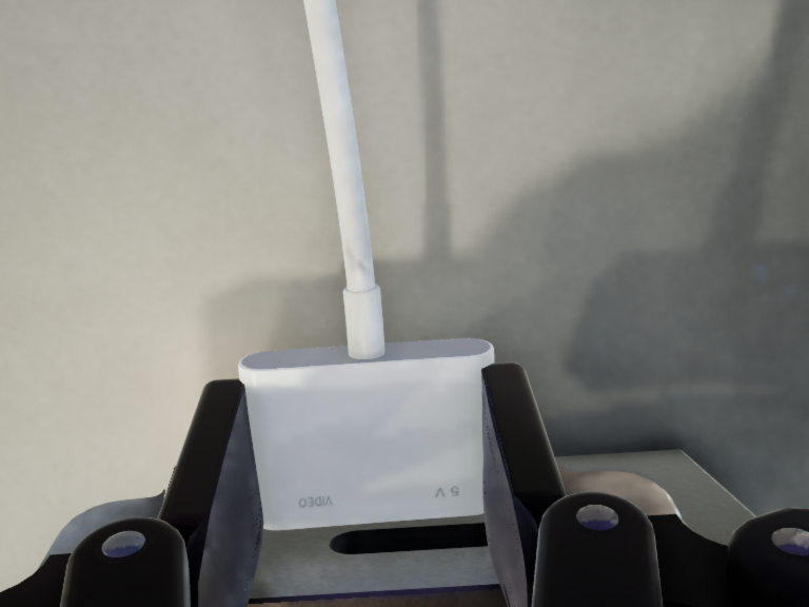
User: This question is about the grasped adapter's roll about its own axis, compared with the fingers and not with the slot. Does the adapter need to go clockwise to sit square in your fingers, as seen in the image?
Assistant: Yes
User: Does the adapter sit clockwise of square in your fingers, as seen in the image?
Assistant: No
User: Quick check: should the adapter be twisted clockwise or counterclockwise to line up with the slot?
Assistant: clockwise
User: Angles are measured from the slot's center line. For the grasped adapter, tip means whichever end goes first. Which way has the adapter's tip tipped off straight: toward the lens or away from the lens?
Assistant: Away from the lens, by 11°.
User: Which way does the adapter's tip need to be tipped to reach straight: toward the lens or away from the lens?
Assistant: Toward the lens, by 11°.
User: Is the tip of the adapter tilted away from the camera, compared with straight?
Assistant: Yes
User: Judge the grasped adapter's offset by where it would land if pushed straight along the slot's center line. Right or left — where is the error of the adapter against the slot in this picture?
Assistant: Left
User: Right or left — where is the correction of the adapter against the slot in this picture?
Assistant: Right
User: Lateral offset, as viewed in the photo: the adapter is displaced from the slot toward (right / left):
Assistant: Left
